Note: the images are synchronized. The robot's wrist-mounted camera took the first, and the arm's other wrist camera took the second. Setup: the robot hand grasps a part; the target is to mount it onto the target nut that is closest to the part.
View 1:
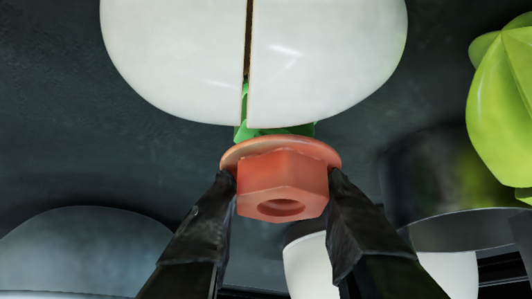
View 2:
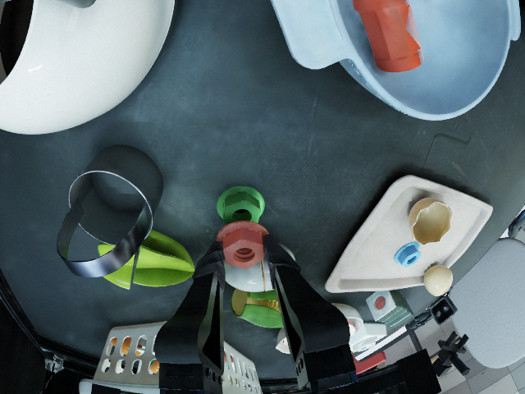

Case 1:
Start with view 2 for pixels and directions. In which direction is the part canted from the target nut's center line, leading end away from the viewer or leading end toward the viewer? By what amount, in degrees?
1° away
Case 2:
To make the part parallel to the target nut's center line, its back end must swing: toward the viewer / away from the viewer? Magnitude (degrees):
1° away
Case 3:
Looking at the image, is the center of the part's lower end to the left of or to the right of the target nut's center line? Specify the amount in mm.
1 mm left
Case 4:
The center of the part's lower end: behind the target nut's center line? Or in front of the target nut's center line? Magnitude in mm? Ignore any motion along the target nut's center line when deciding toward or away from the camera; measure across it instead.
8 mm behind
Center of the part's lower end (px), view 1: (280, 164)
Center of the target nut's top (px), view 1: (273, 139)
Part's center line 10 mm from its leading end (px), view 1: (280, 197)
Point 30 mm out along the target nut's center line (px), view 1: (273, 228)
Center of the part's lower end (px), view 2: (242, 240)
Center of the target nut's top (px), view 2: (241, 216)
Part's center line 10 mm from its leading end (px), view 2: (243, 251)
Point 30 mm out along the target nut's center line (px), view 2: (245, 250)
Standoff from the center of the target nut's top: 14 mm
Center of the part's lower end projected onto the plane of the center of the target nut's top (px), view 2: (241, 225)
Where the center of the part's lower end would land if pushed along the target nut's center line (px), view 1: (279, 125)
